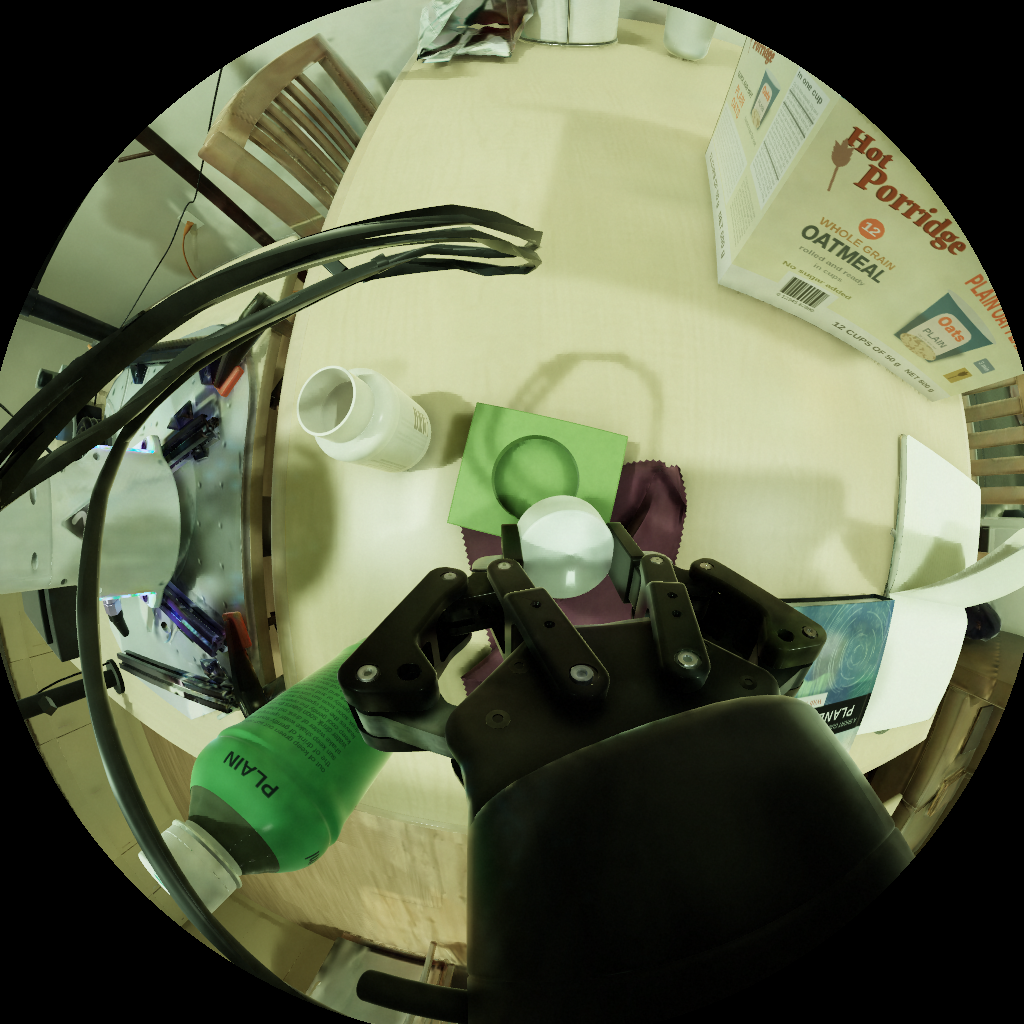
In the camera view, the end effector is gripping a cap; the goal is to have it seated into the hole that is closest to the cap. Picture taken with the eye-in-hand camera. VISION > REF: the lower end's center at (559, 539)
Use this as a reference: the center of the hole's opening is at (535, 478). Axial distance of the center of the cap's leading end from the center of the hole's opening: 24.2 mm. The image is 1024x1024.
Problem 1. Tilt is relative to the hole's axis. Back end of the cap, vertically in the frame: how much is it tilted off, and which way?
22°, down
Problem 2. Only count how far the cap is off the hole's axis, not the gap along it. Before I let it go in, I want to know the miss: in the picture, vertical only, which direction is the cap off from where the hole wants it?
Down
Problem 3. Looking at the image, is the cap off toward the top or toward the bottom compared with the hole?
It's off toward the bottom of the image.
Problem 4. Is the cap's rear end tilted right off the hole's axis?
Yes
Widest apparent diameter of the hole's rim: 88 px
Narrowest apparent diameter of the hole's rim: 87 px
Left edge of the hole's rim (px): (491, 478)
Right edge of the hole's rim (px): (579, 478)
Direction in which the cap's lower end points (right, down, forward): [-0.04, -0.37, 0.93]
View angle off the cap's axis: 28°
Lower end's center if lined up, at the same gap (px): (533, 473)
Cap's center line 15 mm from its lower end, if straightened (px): (561, 541)
